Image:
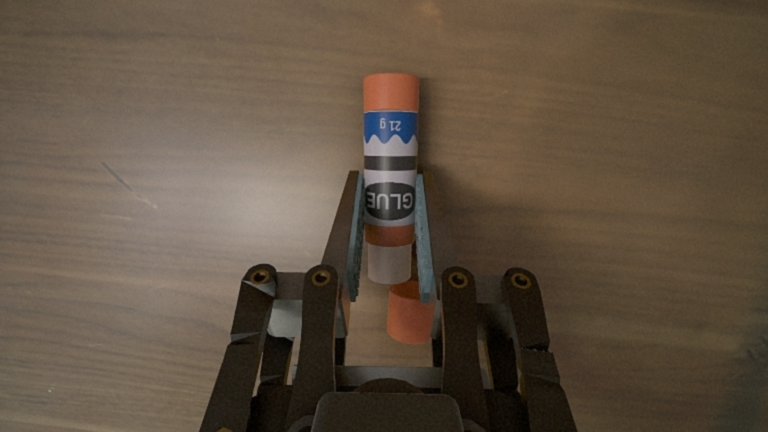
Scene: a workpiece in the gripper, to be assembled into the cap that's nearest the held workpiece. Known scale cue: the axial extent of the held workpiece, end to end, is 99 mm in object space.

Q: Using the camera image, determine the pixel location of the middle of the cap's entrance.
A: (413, 289)
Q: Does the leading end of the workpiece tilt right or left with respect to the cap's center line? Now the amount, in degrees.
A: 4° right
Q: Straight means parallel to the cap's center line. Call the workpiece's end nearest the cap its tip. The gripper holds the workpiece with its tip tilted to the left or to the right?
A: The tip is tilted to the right.
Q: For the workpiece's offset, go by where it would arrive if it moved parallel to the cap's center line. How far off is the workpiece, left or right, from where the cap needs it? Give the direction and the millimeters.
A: 14 mm left
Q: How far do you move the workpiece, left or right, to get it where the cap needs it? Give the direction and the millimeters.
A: 14 mm right
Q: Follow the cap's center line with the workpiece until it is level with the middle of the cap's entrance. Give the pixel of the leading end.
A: (388, 287)
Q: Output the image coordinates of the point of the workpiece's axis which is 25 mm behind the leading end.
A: (389, 230)
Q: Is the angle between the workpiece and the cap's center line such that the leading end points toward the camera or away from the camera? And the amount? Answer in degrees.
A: 3° away
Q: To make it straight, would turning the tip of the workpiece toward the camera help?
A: Yes
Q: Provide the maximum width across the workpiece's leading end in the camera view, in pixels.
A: 43
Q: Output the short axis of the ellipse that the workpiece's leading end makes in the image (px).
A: 17
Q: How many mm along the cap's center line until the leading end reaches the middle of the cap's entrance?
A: 7 mm
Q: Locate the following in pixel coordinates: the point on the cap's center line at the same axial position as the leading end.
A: (415, 277)
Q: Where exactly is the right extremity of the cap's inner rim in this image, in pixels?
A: (435, 292)
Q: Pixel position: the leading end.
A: (389, 275)
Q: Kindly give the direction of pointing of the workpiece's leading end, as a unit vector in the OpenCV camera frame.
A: [-0.01, 0.97, 0.22]
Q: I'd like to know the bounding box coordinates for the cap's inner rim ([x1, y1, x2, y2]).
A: [392, 281, 435, 299]
